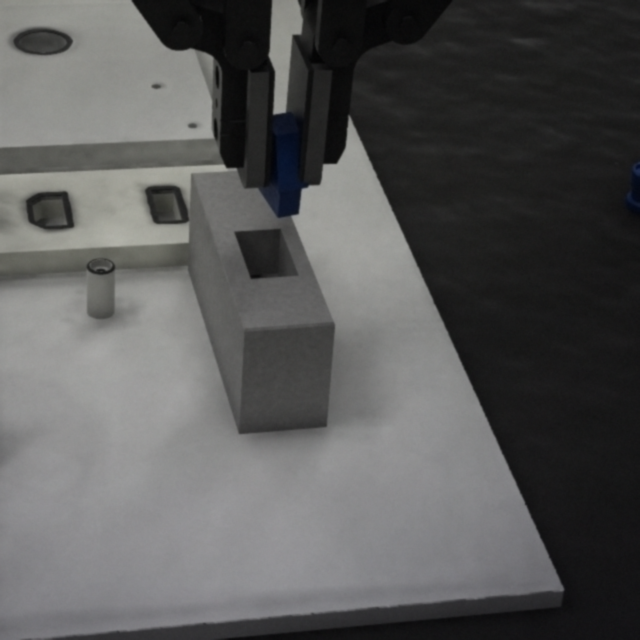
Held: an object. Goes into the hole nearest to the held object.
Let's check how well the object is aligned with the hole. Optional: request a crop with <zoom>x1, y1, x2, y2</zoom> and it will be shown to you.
<zoom>130, 60, 430, 360</zoom>
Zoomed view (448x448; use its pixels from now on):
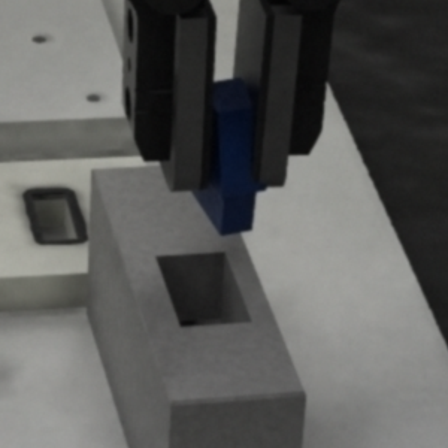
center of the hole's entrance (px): (203, 288)
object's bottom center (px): (218, 205)
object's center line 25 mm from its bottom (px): (229, 96)
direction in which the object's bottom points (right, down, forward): [-0.10, 0.76, 0.64]
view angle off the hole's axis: 58°
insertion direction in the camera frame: [-0.06, 0.83, 0.55]
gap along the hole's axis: 0.0124 m
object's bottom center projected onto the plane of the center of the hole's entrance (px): (214, 261)

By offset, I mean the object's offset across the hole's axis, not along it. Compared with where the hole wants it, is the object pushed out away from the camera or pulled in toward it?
Pushed out

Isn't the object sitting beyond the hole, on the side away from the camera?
Yes

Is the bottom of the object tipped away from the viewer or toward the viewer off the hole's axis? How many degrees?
away, 6°

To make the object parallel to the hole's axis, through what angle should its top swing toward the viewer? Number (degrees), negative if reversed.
-6

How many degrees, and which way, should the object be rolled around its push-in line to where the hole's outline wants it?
11° clockwise.

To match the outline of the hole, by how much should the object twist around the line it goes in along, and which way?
Clockwise, 11°.

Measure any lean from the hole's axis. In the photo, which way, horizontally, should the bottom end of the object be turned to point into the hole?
Right

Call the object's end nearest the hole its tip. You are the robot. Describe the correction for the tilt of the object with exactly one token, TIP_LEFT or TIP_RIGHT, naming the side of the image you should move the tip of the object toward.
TIP_RIGHT

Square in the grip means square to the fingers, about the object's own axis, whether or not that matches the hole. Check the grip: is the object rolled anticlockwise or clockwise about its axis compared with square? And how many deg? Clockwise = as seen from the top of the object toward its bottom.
anticlockwise, 12°
